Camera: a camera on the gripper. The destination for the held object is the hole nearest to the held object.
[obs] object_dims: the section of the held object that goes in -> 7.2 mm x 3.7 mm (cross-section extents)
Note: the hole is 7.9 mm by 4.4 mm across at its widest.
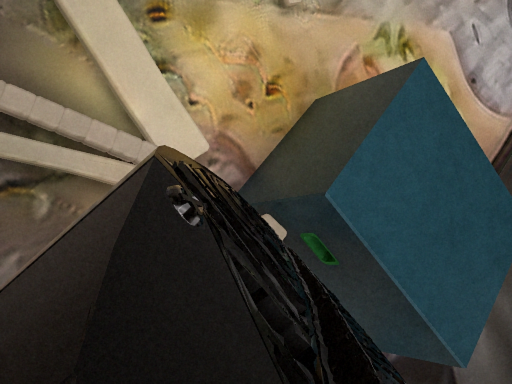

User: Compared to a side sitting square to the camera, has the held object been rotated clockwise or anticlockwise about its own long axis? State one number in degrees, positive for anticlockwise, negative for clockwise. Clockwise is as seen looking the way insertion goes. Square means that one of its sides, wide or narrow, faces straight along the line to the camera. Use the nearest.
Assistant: -14
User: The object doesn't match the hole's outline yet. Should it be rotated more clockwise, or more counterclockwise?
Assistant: It should be rotated more clockwise.
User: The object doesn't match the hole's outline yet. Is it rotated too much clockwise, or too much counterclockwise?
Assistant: It's rotated too much counterclockwise.
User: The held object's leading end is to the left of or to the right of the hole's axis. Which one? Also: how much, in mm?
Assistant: Left, 10.8 mm
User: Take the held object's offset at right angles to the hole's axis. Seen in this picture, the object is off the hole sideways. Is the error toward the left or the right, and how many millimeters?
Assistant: Toward the left, 10.8 mm
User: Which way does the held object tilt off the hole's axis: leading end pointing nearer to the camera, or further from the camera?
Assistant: Nearer
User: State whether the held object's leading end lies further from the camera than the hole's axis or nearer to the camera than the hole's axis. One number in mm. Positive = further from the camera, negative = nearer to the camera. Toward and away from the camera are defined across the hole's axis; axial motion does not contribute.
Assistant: -0.1
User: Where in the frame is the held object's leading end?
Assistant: [275, 223]
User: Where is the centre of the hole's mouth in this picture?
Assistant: [319, 249]
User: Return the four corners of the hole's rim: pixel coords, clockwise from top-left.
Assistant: [301, 236], [315, 235], [336, 261], [323, 261]
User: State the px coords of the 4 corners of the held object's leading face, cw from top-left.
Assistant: [261, 214], [268, 211], [289, 232], [282, 234]
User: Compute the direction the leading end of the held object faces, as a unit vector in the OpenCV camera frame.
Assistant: [0.59, -0.70, 0.41]
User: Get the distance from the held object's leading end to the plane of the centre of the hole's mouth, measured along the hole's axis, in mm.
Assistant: 1.2 mm
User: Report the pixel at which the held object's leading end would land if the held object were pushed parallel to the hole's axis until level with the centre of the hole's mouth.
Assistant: [278, 219]
